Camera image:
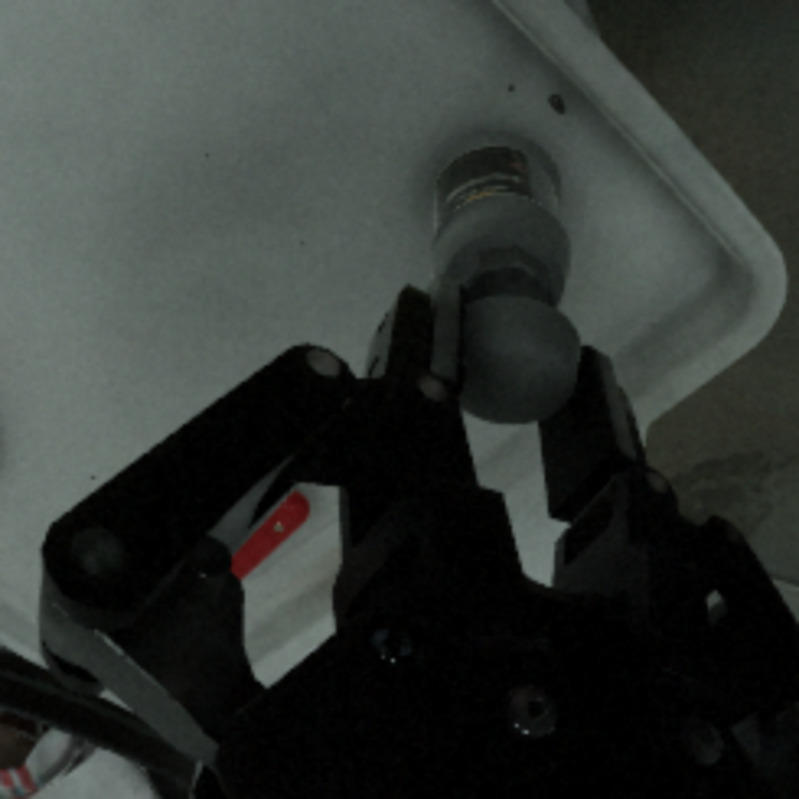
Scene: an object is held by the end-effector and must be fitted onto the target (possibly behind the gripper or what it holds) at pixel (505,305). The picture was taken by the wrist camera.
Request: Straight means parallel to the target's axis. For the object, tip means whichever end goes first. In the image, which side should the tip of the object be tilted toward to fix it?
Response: Left

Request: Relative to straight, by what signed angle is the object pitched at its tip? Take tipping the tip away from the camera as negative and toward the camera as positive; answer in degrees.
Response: +10°

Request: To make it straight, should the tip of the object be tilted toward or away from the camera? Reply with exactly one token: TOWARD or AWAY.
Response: AWAY

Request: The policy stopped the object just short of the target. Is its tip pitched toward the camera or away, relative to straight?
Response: Its tip is pitched toward the camera.

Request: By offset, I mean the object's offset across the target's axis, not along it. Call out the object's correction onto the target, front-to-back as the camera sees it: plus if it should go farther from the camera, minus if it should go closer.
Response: +1.8 mm

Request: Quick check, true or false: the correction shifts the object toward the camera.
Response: False

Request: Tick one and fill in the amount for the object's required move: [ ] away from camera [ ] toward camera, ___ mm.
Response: Away from camera, 1.8 mm
